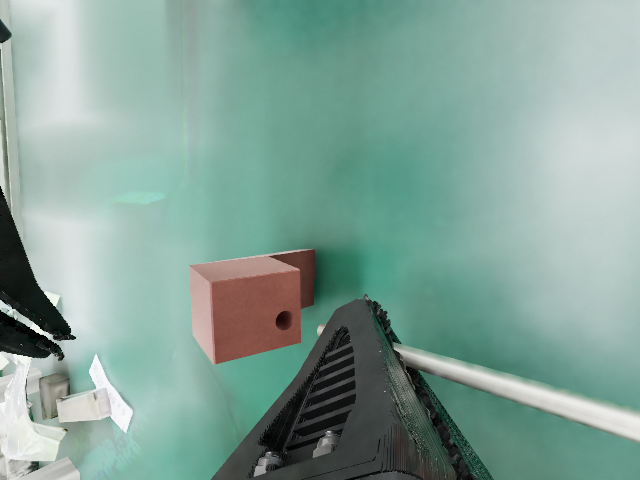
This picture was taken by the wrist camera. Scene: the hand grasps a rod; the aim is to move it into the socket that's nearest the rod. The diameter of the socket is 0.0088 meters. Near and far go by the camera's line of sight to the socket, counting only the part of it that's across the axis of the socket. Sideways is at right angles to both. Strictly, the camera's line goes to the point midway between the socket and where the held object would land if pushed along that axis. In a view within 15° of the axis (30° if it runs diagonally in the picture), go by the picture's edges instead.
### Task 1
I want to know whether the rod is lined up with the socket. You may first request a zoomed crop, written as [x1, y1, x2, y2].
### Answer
[240, 250, 350, 360]
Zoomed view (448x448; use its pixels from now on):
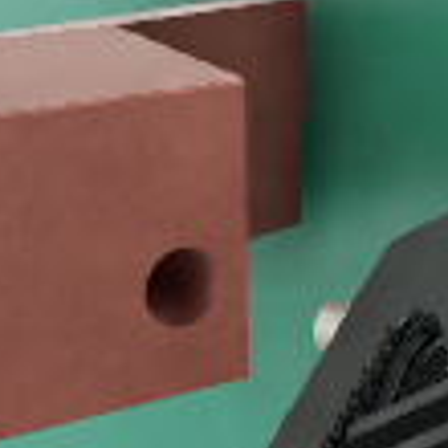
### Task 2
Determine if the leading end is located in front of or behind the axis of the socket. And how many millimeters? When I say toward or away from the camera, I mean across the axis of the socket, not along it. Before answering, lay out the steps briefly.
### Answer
Leading end at [335, 327], socket at [182, 287]
Gap along the axis ≈ 13.3 mm
Pushed straight in, it lands at [272, 287]
Its miss has a component of 75.9 px away from the viewer
Scale that way ≈ 7.6 px/mm
Offset = 75.9 / 7.6 = 10.0 mm
Answer: 10.0 mm behind
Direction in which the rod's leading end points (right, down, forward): [-0.53, 0.04, 0.85]
